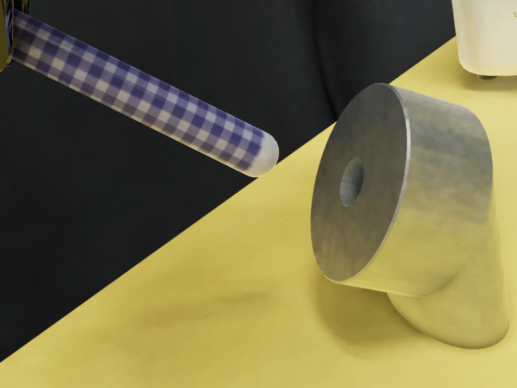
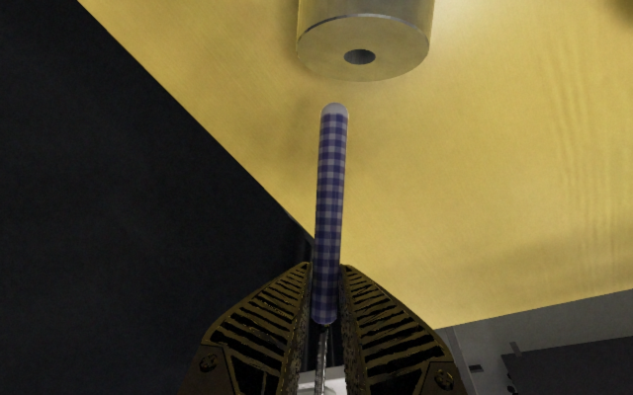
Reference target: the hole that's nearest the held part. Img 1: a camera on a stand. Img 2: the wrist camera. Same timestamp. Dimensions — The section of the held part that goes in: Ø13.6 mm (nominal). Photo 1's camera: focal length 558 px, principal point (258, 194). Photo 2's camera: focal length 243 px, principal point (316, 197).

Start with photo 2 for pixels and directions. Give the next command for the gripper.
Tilt the held part's tail end 14° farther from the camera, pivoting on its leading end. Shift the held part 9.6 mm right and 1.8 mm closer to the camera. Then push it straight in.
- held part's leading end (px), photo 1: (274, 163)
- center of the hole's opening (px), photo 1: (351, 182)
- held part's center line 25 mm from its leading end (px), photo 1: (200, 125)
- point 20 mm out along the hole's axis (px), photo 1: (287, 166)
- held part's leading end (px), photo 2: (334, 104)
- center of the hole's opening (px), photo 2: (359, 57)
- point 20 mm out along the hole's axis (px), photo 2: (355, 102)
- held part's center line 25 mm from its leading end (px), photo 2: (332, 154)
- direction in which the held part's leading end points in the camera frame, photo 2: [0.06, -0.99, 0.15]
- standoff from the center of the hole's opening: 21.0 mm
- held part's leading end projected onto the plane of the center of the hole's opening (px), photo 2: (338, 58)
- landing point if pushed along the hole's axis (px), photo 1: (338, 178)
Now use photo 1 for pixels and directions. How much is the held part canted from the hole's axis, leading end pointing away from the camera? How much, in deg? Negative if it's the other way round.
5
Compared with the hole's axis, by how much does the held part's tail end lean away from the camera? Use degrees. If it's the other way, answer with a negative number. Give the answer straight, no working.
-5
